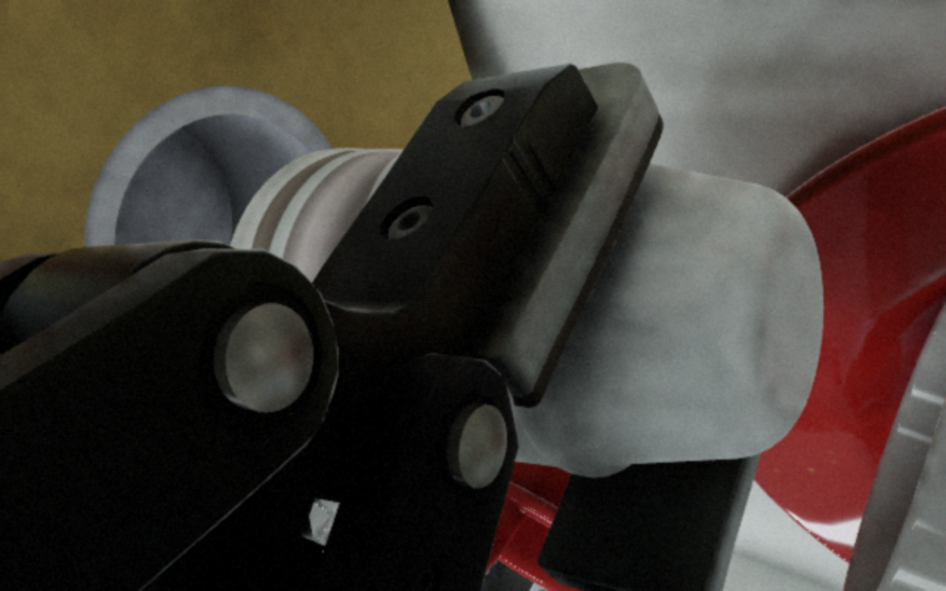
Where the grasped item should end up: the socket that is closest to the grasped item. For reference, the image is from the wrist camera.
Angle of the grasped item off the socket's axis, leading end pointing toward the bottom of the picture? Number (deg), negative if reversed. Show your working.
Leading end at (346, 293)
50 mm back along its center line: (624, 312)
If it were straight, that would be at (618, 354)
The difference has a component of 42.9 px toward the top of the picture
At about 8.37 px/mm, that's 42.9 / 8.37 = 5.1 mm
Its tail end leans asin(5.1 / 50) = 6° that way, so its leading end points toward the bottom of the picture
Answer: 6
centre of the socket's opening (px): (239, 243)
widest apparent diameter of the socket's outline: 253 px
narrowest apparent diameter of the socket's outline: 221 px
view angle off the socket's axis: 33°
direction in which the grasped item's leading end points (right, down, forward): [-0.77, -0.05, 0.64]
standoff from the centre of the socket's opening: 31.5 mm
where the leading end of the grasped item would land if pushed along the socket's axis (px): (235, 268)
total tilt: 6°
